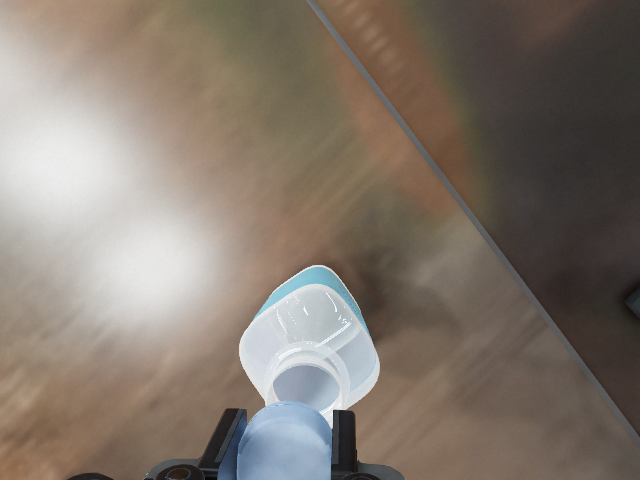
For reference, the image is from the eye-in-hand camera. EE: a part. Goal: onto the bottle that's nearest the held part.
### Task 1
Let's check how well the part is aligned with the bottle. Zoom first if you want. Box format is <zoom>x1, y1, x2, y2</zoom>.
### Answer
<zoom>180, 260, 400, 480</zoom>
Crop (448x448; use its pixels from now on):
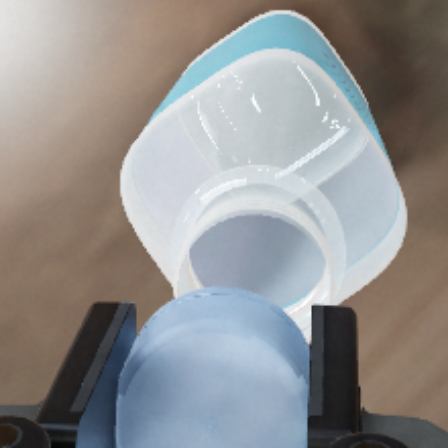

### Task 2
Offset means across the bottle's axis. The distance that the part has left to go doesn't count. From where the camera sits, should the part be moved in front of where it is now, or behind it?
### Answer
in front

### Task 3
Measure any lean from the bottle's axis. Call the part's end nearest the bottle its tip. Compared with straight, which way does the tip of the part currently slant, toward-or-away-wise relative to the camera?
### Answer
Away from the camera

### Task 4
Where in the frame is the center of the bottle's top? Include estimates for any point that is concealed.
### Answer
(254, 287)

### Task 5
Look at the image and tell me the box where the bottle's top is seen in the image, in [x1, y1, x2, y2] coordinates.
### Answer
[173, 208, 334, 366]

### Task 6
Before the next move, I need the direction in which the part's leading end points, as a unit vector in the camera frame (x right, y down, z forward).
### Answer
[0.03, 0.02, 1.00]

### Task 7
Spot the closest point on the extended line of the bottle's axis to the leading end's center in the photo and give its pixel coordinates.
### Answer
(252, 297)

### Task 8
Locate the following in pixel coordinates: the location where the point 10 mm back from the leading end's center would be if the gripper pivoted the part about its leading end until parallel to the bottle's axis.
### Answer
(216, 412)

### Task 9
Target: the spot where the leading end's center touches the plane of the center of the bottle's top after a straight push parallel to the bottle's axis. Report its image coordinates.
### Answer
(223, 369)
